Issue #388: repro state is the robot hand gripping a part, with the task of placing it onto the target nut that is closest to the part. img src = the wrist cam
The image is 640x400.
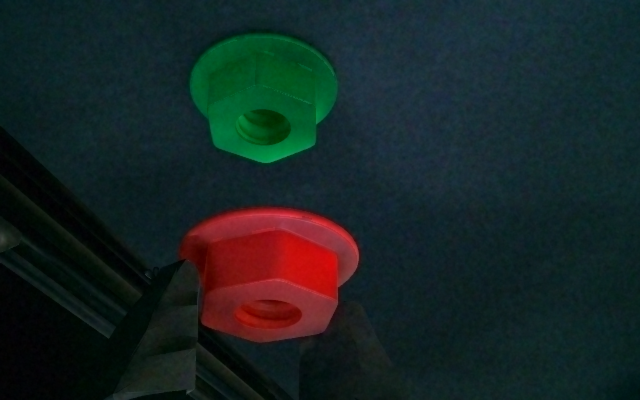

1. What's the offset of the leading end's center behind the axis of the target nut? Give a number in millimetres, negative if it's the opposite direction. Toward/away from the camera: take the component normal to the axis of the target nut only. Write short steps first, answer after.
Leading end at (269, 254), target nut at (262, 128)
Gap along the axis ≈ 34.3 mm
Pushed straight on, it lands at (272, 120)
Its miss has a component of 8.5 px toward the viewer
Scale that way ≈ 2.96 px/mm
Offset = 8.5 / 2.96 = 2.9 mm
Answer: -2.9

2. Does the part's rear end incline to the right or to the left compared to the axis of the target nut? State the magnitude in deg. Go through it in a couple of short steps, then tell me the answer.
Leading end at (269, 254)
10 mm back along its center line: (268, 301)
If it were straight, that would be at (268, 301)
The difference has a component of 0.4 px to the left
At about 5.41 px/mm, that's 0.4 / 5.41 = 0.1 mm
Its rear end leans asin(0.1 / 10) = 1° that way, so its leading end points to the right
Answer: left, 1 deg

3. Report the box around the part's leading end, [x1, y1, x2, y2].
[179, 204, 358, 295]

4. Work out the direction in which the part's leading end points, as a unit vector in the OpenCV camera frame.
[-0.02, -0.82, 0.57]
